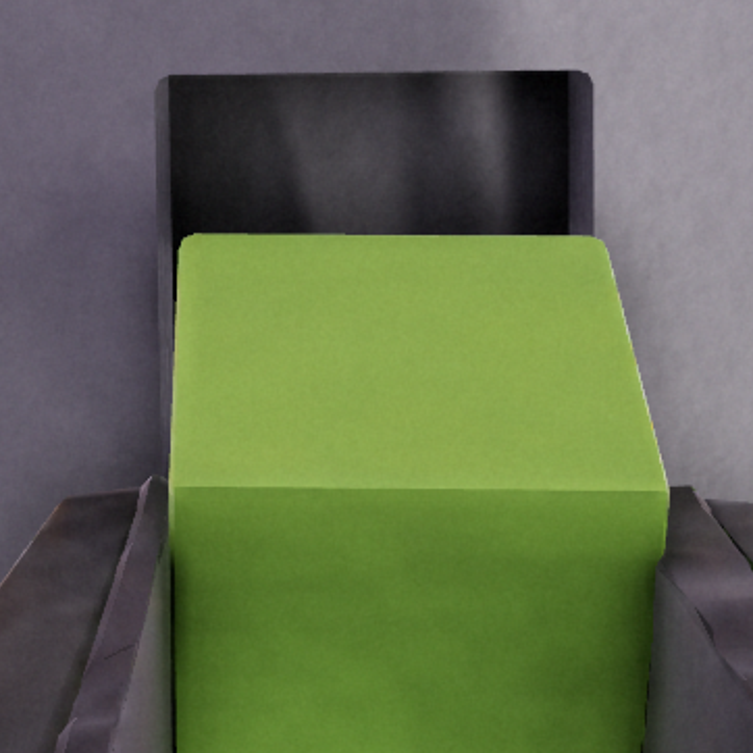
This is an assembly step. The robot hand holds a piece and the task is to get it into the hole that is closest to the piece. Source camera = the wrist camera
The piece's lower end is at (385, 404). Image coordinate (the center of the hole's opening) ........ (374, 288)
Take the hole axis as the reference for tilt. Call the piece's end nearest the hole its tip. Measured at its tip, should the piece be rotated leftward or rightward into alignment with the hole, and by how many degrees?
Rightward, 2°
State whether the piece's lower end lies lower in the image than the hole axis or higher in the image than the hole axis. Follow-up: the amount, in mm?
lower, 6 mm
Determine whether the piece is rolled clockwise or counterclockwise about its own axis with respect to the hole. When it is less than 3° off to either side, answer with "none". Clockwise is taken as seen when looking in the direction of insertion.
none
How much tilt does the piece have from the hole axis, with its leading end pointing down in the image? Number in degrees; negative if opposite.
-21
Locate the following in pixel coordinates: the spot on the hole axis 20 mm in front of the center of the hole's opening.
(383, 357)
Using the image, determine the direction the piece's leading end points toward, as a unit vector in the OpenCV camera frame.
[0.03, -0.46, 0.89]
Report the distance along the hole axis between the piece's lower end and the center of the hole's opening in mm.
Can't tell exactly when looking along the axis: about 3 to 19 mm. A look from the side would settle it.
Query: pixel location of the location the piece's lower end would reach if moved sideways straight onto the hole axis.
(377, 306)
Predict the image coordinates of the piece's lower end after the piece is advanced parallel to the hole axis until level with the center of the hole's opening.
(382, 382)
